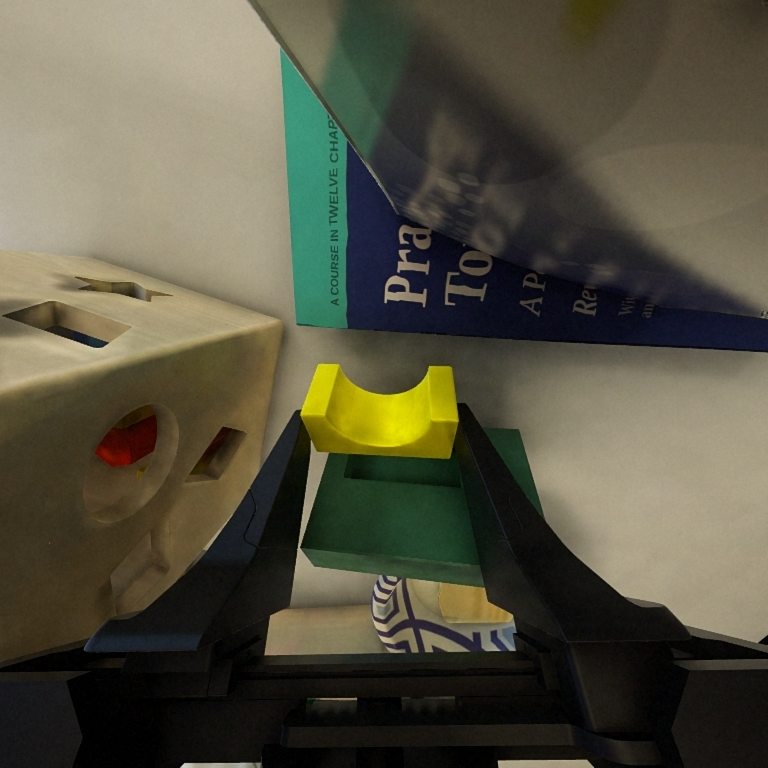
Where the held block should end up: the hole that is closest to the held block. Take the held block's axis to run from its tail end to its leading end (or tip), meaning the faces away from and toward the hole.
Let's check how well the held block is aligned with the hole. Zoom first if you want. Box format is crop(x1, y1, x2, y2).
crop(230, 270, 550, 590)
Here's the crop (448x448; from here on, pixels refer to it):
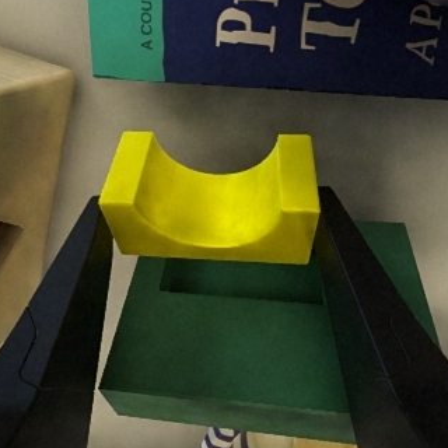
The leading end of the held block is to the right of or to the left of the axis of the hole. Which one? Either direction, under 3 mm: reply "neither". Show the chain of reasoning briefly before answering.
Leading end at (216, 222), hole at (245, 259)
Gap along the axis ≈ 24.7 mm
Pushed straight in, it lands at (219, 262)
Its miss has a component of 25.8 px left
Scale that way ≈ 2.6 px/mm
Offset = 25.8 / 2.6 = 9.9 mm
Final answer: left
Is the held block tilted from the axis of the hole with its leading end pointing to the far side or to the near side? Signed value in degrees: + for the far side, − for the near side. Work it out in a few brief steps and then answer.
If it were straight, the held block would be seen about 39° from end-on
It's seen about 35° from end-on
Its tail end leans 39 - 35 = 4° to the near side, so its leading end points to the far side
Final answer: 4
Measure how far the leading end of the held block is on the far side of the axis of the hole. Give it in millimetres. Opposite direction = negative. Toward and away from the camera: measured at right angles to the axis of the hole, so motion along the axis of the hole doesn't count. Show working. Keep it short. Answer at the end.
Leading end at (216, 222), hole at (245, 259)
Gap along the axis ≈ 24.7 mm
Pushed straight in, it lands at (219, 262)
Its miss has a component of 1.5 px to the near side
Scale that way ≈ 2.25 px/mm
Offset = 1.5 / 2.25 = 0.7 mm
Final answer: -0.7
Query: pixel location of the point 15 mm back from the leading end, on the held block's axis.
(213, 194)
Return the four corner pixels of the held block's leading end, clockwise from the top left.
(139, 186), (302, 191), (308, 265), (120, 256)
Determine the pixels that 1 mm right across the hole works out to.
2.6
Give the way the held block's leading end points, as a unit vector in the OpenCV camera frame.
[0.05, 0.69, 0.72]
